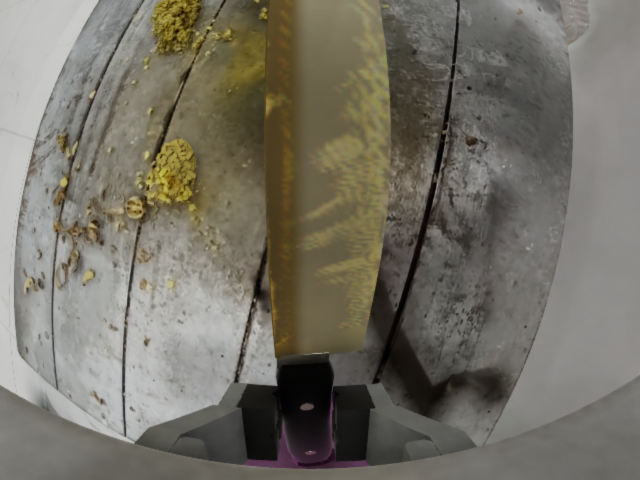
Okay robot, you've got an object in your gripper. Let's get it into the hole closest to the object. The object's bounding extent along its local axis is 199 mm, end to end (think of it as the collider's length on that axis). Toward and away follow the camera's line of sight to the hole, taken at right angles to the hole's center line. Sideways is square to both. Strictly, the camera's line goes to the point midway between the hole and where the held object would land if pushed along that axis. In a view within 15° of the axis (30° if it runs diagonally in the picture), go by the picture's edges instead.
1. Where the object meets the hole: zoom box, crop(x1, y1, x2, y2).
crop(250, 370, 360, 480)
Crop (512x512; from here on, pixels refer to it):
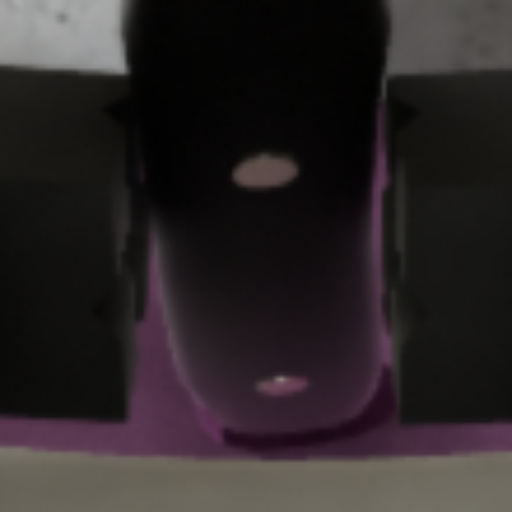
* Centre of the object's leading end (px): (281, 392)
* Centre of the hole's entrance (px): (297, 384)
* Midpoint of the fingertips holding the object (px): (265, 155)
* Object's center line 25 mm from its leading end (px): (277, 301)
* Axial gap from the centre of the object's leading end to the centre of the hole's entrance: 5.4 mm
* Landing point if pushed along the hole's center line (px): (289, 405)

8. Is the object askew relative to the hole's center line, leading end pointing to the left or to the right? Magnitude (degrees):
9° left

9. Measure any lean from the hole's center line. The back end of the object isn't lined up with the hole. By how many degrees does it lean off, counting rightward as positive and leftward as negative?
+9°

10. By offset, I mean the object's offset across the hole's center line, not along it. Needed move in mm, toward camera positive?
-1.6 mm

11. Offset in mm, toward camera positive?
1.6 mm

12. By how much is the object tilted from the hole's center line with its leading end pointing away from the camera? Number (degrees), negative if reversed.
0

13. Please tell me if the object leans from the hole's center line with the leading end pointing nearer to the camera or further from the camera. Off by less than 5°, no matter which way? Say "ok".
ok
